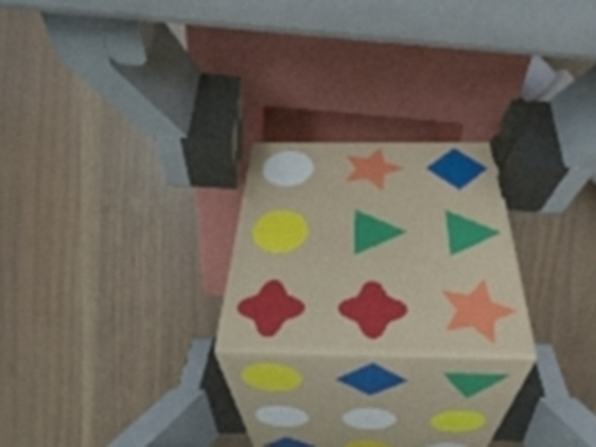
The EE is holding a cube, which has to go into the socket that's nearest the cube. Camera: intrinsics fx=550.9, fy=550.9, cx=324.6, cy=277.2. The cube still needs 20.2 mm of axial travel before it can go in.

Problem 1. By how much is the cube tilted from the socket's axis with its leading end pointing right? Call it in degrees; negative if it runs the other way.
4.1

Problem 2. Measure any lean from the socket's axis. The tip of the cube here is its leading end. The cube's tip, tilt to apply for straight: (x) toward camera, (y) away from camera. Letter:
y

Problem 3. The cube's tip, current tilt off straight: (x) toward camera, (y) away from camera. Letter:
x

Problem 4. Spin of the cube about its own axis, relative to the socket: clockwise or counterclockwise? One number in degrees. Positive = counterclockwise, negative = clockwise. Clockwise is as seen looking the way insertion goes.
7.5

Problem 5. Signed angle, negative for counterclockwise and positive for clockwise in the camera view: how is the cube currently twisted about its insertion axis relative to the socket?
-7.5°

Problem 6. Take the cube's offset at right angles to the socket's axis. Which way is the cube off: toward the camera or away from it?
Toward the camera, 6.5 mm.

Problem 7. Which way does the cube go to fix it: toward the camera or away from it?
Away from the camera, 6.5 mm.

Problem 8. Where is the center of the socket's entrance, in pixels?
(348, 202)

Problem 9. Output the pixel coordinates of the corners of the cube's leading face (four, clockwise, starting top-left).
(251, 140), (494, 140), (457, 283), (277, 281)

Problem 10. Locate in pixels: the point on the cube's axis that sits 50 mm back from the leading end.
(369, 391)

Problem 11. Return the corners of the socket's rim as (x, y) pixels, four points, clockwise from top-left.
(255, 104), (465, 123), (421, 278), (253, 267)

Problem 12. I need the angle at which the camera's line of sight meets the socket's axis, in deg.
33.7°

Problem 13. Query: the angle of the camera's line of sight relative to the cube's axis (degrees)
47.8°

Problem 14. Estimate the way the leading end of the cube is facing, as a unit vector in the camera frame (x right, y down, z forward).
[0.05, -0.80, 0.59]

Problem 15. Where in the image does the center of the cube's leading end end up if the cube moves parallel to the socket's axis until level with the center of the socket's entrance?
(364, 182)
